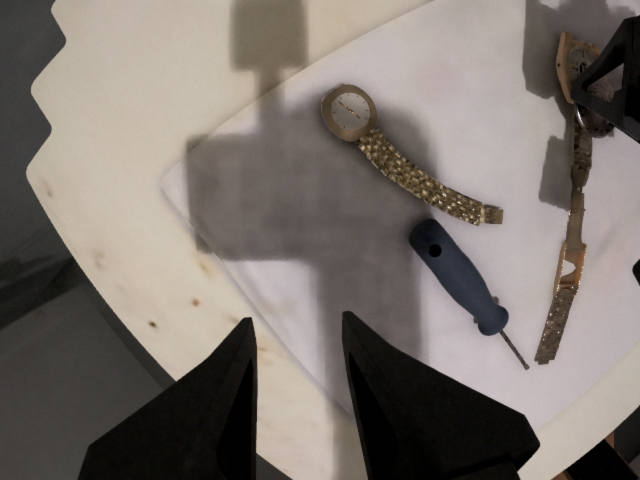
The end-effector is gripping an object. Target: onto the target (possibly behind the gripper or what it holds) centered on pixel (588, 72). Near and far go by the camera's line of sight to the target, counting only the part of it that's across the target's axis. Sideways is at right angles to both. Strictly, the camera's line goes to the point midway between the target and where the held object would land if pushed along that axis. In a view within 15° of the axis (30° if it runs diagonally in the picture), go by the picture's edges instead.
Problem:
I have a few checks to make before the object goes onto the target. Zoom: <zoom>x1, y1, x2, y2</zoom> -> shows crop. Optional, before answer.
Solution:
<zoom>410, 0, 640, 230</zoom>
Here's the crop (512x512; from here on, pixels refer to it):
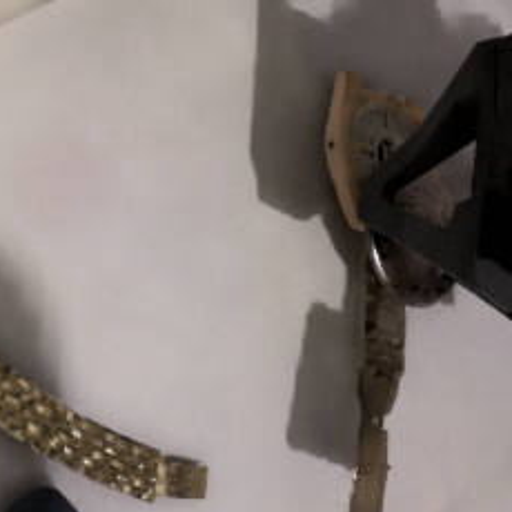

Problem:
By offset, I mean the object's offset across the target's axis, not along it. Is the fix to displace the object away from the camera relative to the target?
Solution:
Yes

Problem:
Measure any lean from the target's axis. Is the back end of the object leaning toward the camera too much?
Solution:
Yes

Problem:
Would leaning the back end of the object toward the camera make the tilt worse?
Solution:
Yes

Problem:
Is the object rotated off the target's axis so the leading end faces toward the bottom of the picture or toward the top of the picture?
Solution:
Up

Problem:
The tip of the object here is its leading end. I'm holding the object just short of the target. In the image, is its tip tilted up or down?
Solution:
Up

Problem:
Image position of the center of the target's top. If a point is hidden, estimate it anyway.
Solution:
(398,161)

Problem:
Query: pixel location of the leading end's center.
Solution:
(415,230)

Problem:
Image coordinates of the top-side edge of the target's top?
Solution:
(373,93)

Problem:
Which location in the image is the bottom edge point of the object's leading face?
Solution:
(428,306)

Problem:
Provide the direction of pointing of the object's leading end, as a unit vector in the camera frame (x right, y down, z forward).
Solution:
[0.01, -0.34, 0.94]

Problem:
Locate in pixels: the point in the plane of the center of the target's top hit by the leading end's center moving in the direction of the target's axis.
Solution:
(396,234)

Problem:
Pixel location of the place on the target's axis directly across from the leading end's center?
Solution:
(416,156)
